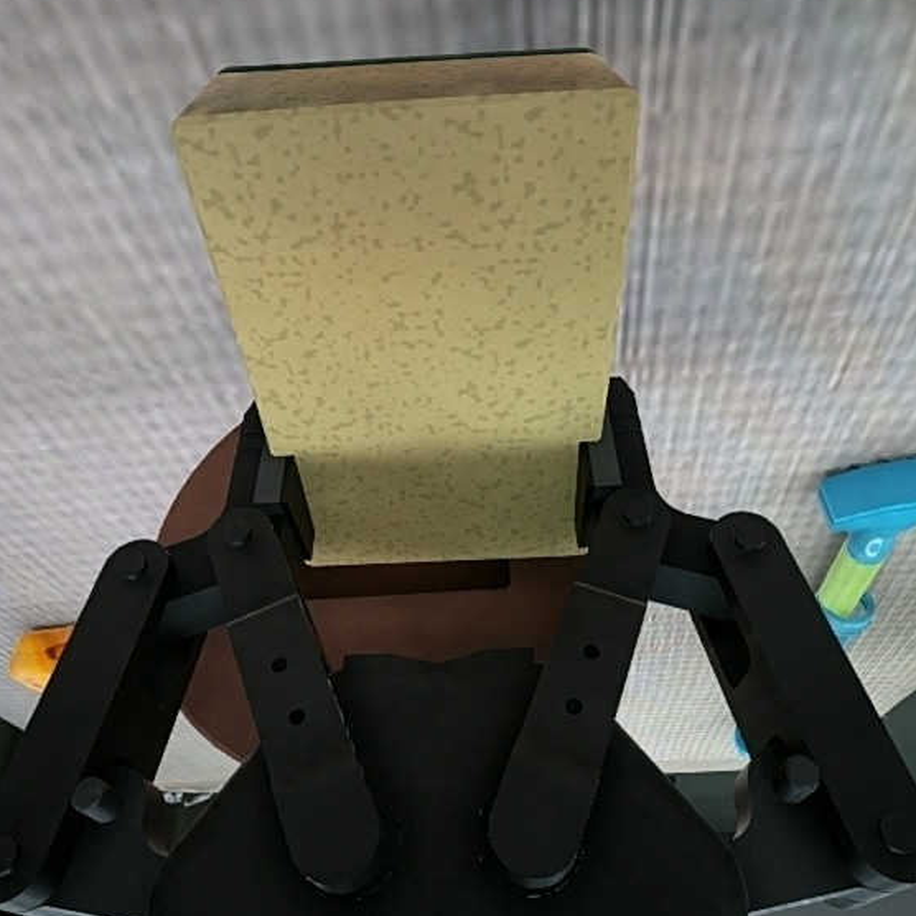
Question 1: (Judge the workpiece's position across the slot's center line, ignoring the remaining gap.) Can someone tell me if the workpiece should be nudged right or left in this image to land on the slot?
It should be nudged left.
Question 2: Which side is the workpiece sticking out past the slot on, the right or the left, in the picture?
right
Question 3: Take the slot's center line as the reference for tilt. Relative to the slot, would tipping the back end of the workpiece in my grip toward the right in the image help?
No
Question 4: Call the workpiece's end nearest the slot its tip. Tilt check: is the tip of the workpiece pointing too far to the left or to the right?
left
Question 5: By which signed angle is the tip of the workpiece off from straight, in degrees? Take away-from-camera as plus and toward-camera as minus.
-10°
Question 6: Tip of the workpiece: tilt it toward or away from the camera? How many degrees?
Away, 10°
